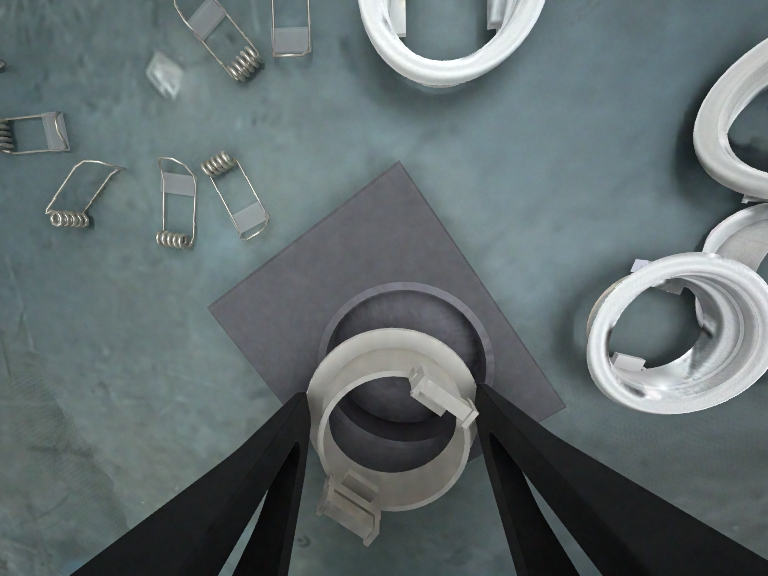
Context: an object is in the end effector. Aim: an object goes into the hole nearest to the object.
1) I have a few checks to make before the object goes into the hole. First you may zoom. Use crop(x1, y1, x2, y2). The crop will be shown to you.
crop(270, 220, 570, 520)
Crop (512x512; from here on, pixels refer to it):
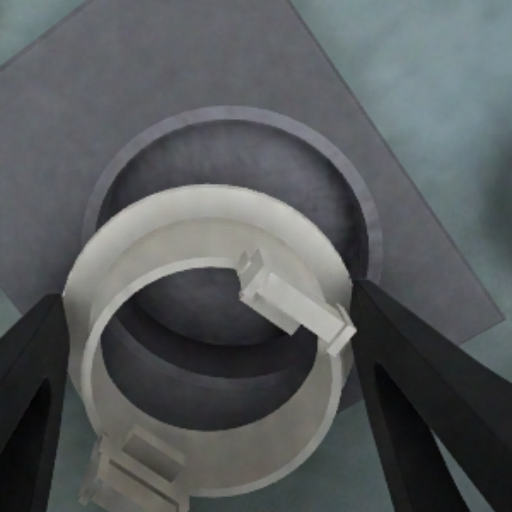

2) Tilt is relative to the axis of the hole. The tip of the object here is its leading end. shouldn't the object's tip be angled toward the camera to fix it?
yes

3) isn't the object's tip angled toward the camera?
no

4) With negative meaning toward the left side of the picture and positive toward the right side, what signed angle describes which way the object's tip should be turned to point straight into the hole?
+4°

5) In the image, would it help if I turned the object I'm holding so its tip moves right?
Yes

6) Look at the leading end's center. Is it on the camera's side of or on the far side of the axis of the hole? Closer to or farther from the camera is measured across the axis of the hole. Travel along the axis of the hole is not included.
Far side

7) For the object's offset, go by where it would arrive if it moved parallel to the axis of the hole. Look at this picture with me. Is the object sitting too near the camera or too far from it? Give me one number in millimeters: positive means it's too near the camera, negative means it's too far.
-10 mm

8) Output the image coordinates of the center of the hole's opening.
(229, 254)

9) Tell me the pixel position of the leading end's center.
(208, 326)

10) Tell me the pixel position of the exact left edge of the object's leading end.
(60, 320)

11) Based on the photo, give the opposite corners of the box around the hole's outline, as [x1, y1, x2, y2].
[94, 119, 368, 378]

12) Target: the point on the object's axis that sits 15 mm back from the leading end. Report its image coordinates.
(211, 370)

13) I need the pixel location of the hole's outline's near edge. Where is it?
(236, 119)

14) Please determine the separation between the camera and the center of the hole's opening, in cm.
12.7 cm

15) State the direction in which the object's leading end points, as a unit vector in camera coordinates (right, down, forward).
[0.00, -0.14, 0.99]

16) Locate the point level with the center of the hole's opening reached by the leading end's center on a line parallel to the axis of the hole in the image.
(211, 292)

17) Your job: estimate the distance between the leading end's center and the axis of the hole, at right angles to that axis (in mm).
10
